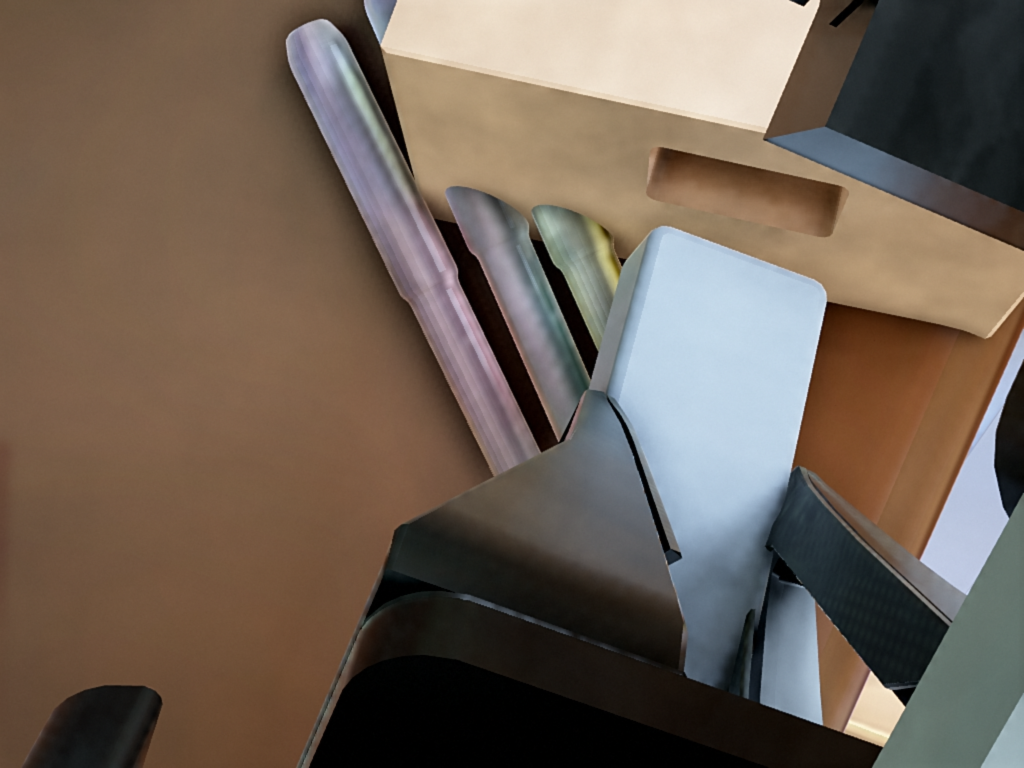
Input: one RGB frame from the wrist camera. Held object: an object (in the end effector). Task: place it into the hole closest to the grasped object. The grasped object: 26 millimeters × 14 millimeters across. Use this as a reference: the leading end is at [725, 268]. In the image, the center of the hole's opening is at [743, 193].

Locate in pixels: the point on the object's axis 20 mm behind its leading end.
[693, 400]
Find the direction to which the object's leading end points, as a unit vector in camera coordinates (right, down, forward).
[0.27, -0.91, 0.32]
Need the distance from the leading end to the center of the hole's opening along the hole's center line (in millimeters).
9.4 mm
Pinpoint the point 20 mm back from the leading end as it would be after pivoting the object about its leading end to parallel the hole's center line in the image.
[692, 400]
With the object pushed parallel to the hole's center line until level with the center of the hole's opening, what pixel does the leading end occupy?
[740, 209]
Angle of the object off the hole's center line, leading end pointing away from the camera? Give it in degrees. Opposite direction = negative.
0
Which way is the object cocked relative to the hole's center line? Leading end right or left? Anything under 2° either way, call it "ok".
ok
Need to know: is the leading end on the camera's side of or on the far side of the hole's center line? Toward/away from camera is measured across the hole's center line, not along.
far side
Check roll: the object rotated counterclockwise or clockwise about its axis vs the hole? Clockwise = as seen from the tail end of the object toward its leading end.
clockwise
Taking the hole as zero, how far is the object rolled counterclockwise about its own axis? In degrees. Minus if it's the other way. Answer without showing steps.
-16
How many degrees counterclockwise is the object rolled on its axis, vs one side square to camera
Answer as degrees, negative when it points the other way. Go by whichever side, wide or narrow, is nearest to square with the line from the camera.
-17
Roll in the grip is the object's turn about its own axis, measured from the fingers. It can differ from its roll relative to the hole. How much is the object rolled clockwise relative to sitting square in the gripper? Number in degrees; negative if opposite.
0
